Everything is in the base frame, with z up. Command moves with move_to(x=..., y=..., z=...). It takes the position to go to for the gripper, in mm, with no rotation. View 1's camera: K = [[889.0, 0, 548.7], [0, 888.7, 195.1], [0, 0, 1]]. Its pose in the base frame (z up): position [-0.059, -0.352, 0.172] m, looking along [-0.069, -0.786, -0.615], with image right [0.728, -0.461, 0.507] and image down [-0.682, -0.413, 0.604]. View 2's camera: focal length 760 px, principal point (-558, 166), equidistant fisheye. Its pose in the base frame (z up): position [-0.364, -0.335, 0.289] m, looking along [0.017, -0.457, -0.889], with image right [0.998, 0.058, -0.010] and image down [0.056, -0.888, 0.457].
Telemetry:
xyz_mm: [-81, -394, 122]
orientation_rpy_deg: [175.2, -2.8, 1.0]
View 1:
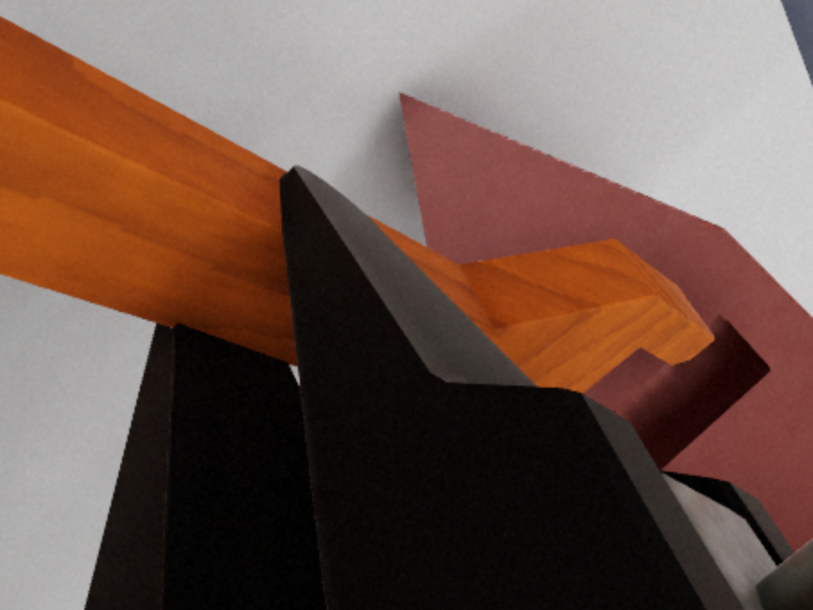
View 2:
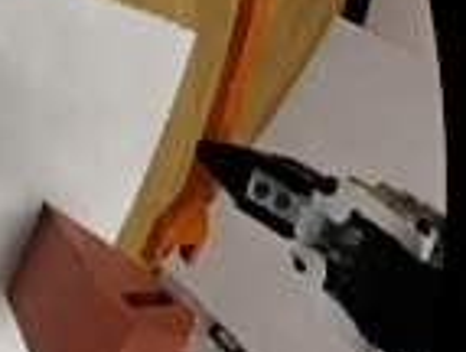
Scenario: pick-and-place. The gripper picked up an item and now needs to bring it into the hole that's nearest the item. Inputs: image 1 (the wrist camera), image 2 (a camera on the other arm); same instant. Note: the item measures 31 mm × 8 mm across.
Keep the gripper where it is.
move_to(x=-81, y=-394, z=122)
